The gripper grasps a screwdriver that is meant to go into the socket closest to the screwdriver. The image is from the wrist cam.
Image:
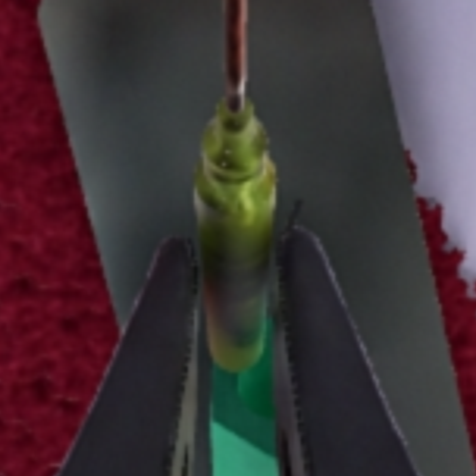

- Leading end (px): (236, 343)
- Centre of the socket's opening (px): (273, 382)
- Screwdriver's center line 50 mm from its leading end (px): (234, 161)
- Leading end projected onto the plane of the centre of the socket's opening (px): (236, 369)
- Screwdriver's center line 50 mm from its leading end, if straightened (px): (232, 74)
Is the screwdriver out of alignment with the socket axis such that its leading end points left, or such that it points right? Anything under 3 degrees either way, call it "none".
none
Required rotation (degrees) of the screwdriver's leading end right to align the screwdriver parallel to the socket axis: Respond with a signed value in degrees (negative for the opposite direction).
1
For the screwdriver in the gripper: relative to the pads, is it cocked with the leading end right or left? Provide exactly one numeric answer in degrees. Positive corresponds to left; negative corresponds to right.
-1
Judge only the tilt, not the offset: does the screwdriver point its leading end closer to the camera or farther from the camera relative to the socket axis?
Farther
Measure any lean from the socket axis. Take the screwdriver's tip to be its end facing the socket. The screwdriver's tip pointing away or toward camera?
away
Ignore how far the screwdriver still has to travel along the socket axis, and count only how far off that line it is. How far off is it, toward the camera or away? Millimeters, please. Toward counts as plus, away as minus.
-2 mm
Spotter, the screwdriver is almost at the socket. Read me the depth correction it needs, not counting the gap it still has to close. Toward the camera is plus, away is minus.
+2 mm
